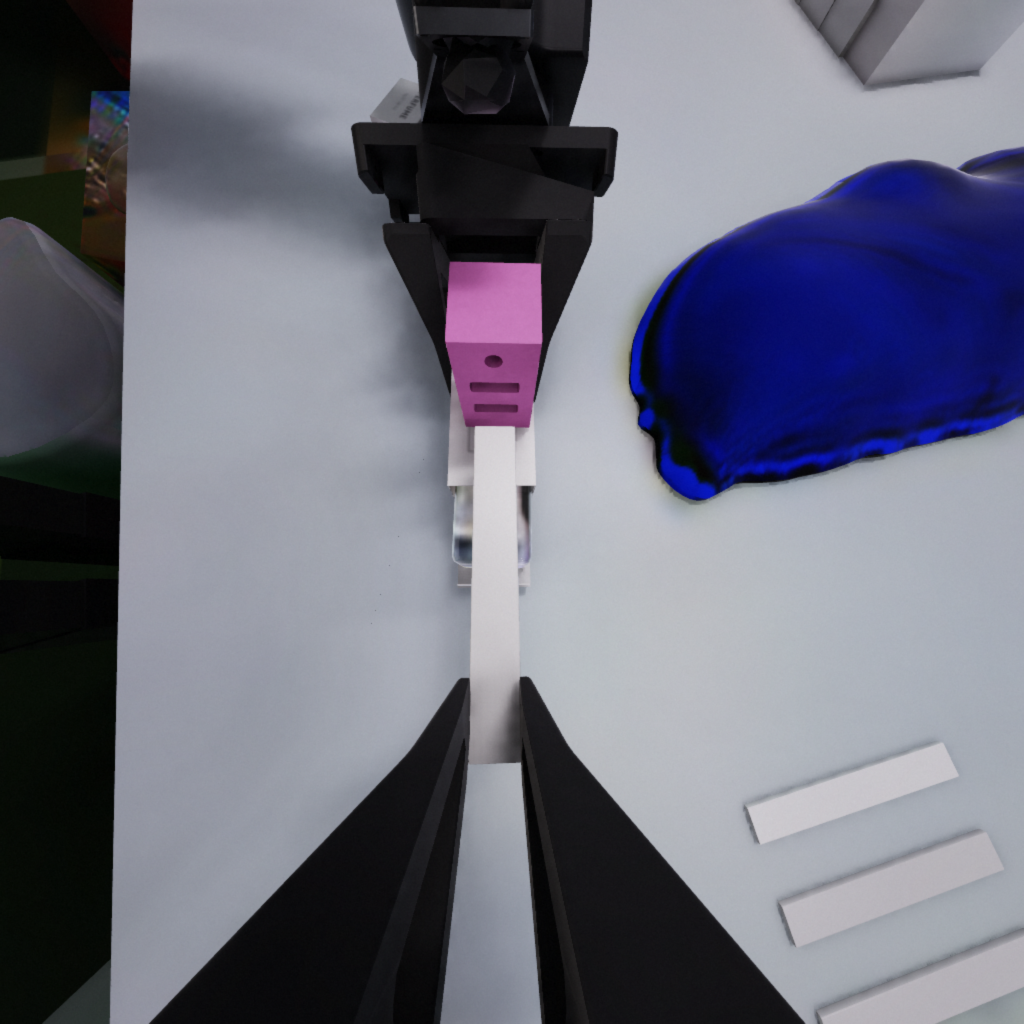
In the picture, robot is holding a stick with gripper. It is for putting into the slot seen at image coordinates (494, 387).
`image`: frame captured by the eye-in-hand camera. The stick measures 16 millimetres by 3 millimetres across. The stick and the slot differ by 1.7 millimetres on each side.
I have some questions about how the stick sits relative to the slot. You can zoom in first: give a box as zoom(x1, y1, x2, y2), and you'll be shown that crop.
zoom(380, 340, 640, 600)
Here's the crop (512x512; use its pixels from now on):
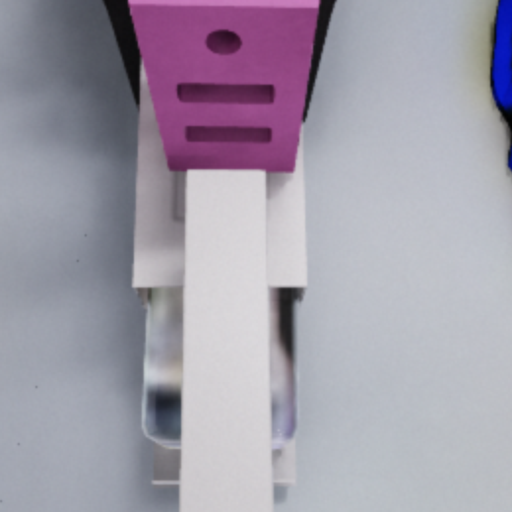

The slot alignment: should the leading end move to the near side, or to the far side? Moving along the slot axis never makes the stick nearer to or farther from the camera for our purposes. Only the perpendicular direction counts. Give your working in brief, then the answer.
Leading end at (226, 173), slot at (226, 93)
Gap along the axis ≈ 14.2 mm
Pushed straight in, it lands at (227, 110)
Its miss has a component of 16.3 px to the far side
Scale that way ≈ 2.93 px/mm
Offset = 16.3 / 2.93 = 5.6 mm
Final answer: Near side

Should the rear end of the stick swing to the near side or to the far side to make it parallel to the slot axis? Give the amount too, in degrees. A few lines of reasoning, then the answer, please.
If it were straight, the stick would be seen about 62° from end-on
It's seen about 58° from end-on
Its rear end leans 62 - 58 = 4° to the near side, so its leading end points to the far side
Final answer: 4 degrees to the far side

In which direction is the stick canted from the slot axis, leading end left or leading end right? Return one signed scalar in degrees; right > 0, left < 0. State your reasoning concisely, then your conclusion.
Leading end at (226, 173)
50 mm back along its center line: (226, 419)
If it were straight, that would be at (221, 422)
The difference has a component of 4.7 px right
At about 5.55 px/mm, that's 4.7 / 5.55 = 0.8 mm
Its rear end leans asin(0.8 / 50) = 1° that way, so its leading end points left
Final answer: -1

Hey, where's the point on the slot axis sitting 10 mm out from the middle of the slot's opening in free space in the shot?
(225, 139)

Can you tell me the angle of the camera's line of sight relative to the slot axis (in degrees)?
56

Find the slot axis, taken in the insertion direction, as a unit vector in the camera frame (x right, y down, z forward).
[0.00, -0.97, 0.23]

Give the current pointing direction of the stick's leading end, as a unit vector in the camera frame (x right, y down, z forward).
[-0.02, -0.96, 0.30]

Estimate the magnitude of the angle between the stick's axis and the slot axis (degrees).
4
